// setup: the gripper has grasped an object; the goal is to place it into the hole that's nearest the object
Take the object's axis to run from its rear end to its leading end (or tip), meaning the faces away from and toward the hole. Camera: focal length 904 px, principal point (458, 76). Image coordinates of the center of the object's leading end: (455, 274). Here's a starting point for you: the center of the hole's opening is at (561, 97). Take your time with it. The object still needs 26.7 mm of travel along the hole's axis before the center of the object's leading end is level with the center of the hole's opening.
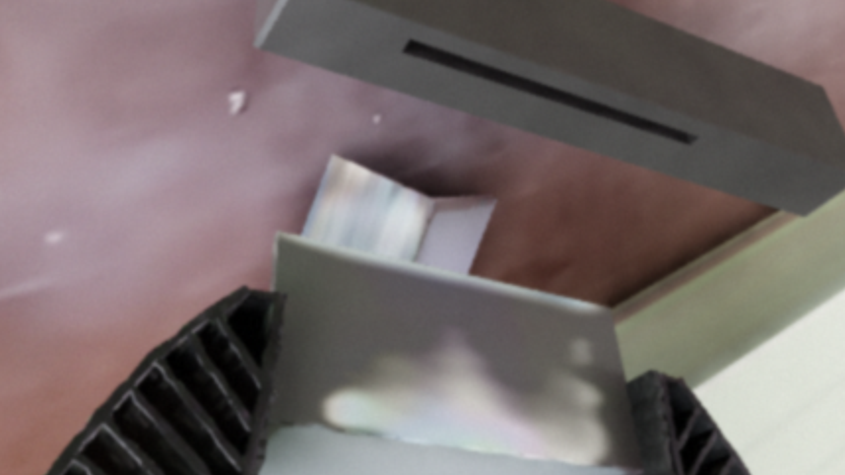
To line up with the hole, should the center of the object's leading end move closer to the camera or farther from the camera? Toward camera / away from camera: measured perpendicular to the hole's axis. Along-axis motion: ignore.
closer
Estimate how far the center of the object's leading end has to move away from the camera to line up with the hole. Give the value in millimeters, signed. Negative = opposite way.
-5.4
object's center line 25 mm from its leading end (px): (470, 442)
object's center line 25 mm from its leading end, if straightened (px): (471, 442)
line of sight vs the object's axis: 60°
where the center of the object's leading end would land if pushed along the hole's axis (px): (443, 135)
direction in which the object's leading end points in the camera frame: [-0.08, -0.74, 0.67]
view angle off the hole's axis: 51°
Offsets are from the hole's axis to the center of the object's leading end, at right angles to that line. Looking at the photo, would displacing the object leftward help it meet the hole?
No
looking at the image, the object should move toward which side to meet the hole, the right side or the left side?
the right side
